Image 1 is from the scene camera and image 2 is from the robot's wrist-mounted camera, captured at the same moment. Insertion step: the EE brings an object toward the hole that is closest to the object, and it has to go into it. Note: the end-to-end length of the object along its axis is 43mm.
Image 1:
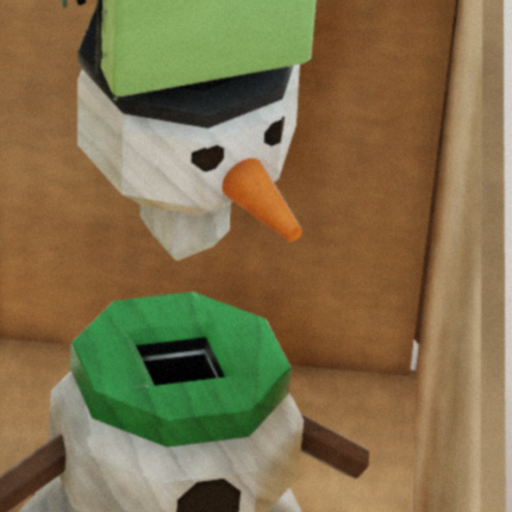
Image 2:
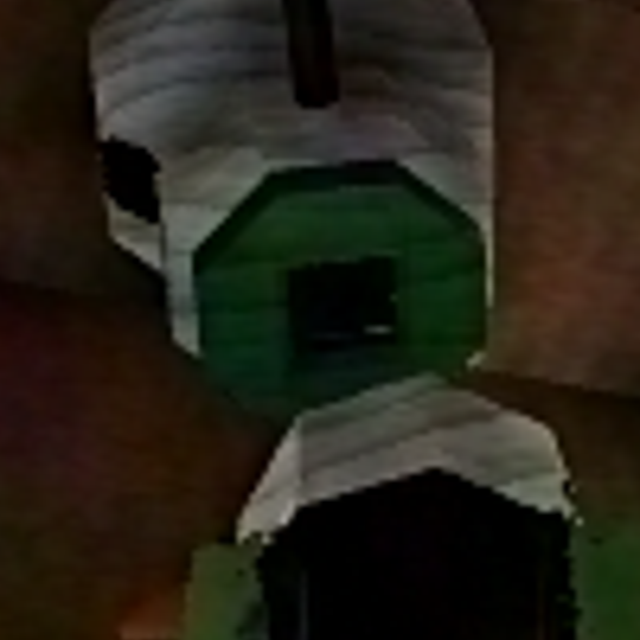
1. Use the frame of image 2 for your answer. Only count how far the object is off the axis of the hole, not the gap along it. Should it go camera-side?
Yes.
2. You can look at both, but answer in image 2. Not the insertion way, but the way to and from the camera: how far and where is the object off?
0.7 mm too far from the camera
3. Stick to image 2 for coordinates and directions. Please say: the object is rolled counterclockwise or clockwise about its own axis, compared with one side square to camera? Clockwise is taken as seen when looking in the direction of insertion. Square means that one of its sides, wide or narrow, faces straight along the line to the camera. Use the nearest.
Counterclockwise
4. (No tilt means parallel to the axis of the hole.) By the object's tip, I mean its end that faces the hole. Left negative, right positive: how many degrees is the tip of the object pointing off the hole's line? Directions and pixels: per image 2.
6°
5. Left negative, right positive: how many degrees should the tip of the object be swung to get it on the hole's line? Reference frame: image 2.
-6°
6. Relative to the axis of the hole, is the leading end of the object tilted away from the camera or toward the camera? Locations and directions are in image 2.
Away
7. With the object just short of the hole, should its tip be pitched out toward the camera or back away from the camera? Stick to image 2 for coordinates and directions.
Out toward the camera
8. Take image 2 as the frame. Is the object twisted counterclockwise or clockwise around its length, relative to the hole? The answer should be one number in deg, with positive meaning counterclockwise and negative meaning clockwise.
16
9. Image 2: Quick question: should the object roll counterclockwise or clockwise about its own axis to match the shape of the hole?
Clockwise
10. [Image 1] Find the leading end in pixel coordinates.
(183, 241)
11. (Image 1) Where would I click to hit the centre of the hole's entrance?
(181, 353)
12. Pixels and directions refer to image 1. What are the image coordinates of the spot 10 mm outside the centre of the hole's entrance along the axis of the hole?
(186, 286)
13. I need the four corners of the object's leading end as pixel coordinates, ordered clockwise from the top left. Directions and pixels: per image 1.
(145, 234), (192, 215), (222, 247), (174, 267)
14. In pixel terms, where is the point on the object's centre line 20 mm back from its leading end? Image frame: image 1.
(187, 115)
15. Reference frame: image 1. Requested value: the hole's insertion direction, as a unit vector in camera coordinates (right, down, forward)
[-0.08, 0.81, 0.58]
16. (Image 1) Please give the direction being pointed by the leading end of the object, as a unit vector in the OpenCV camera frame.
[-0.04, 0.72, 0.69]
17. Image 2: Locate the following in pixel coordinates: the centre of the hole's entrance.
(344, 314)
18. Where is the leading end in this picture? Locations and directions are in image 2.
(406, 409)
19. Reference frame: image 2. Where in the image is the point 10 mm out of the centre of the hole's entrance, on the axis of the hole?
(362, 379)
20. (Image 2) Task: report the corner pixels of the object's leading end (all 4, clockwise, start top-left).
(353, 386), (433, 363), (458, 431), (380, 454)
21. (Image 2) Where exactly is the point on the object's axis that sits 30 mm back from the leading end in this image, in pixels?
(421, 630)
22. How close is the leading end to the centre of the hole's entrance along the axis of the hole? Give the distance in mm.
14.6 mm
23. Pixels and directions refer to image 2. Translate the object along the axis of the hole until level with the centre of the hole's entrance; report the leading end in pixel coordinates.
(377, 311)
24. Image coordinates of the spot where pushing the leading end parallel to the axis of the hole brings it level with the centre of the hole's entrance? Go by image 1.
(176, 339)
